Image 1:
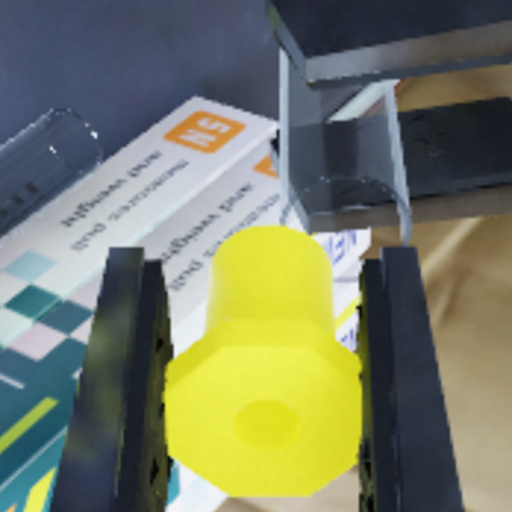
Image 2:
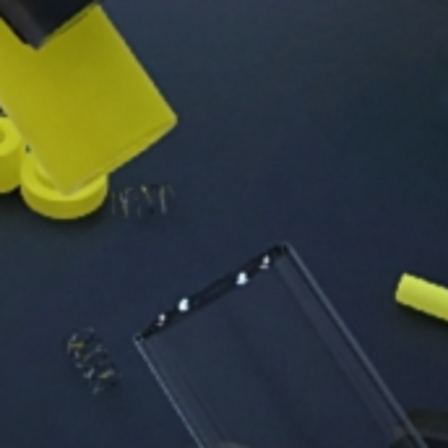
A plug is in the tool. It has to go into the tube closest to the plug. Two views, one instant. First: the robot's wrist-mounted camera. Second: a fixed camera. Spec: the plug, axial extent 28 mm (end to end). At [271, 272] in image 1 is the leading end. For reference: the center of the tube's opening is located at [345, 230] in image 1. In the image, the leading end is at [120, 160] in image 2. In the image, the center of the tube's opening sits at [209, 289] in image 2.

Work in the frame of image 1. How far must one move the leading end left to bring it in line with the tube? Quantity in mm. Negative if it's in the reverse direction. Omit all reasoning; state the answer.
-10.2

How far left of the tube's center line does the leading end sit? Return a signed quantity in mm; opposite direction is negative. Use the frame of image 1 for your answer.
10.2

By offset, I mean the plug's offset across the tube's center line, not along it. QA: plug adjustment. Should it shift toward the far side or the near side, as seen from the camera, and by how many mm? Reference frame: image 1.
Far side, 5.2 mm

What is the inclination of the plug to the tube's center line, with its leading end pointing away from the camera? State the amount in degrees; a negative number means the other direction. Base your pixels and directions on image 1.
-1
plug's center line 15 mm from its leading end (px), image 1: [269, 348]
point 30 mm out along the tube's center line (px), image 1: [354, 368]
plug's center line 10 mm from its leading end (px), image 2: [72, 88]
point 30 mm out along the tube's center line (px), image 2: [52, 47]
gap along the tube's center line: 16.7 mm
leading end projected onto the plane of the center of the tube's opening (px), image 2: [203, 287]
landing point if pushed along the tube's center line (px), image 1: [272, 202]
